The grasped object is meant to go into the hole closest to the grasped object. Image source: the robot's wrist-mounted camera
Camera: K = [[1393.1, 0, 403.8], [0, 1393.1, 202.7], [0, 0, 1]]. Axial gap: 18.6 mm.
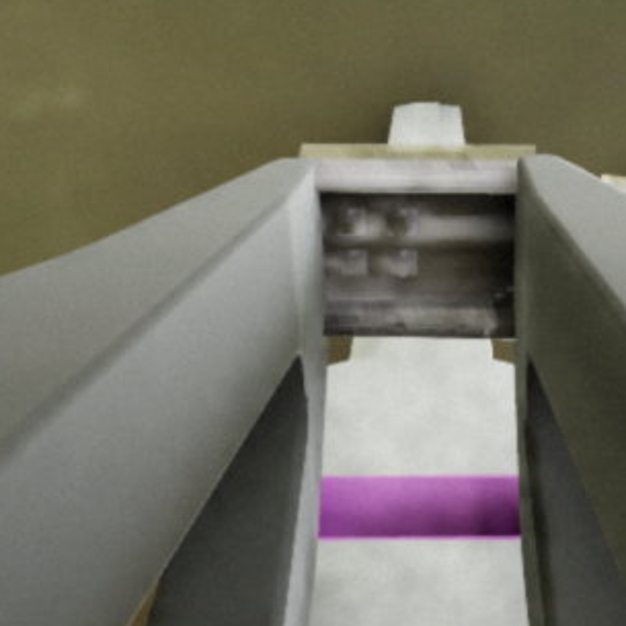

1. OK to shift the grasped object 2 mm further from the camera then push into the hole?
No. Twist the grasped object 3° anticlockwise, as seen from its back end. Then make that move, and push it straight in.
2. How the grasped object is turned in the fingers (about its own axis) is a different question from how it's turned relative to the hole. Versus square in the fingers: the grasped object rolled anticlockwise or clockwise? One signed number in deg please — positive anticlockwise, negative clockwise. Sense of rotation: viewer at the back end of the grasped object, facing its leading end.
-3
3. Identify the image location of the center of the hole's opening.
(417, 506)
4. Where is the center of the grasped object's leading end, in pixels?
(421, 327)
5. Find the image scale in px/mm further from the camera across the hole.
9.1
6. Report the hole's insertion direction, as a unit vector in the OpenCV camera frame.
[0.03, 0.86, 0.52]
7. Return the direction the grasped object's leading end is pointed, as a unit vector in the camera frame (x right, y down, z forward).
[0.03, 0.86, 0.51]
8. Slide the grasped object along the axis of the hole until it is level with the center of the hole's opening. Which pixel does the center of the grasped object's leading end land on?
(427, 527)
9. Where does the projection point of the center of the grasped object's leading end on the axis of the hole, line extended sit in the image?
(410, 308)
